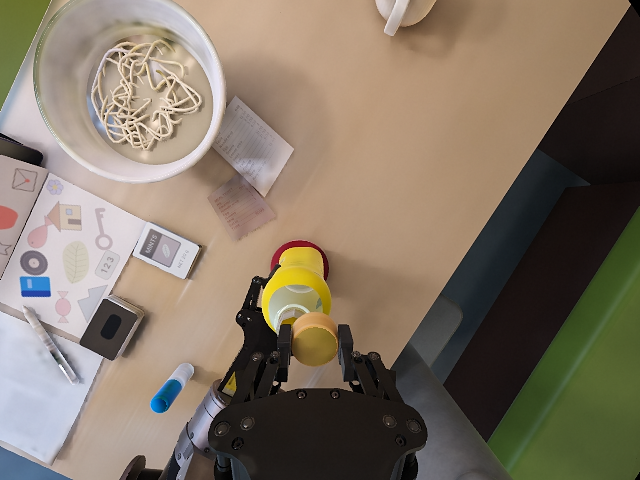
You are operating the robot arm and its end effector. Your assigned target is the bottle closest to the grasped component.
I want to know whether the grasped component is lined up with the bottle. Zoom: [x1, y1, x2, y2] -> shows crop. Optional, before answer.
[250, 280, 380, 410]
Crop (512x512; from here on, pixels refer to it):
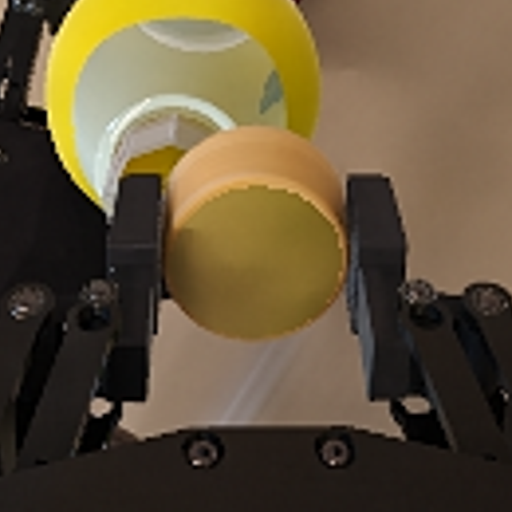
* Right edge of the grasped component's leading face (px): (343, 208)
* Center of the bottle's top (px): (168, 202)
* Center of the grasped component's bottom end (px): (253, 205)
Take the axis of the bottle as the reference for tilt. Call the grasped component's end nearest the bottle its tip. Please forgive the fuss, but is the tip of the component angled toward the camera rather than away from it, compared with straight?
Yes
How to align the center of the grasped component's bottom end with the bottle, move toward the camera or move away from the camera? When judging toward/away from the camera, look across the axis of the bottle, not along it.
Away
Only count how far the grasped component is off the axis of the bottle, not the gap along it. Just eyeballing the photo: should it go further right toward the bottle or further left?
It should go further left.
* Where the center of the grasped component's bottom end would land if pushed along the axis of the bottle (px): (251, 161)
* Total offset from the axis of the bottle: 17.8 mm
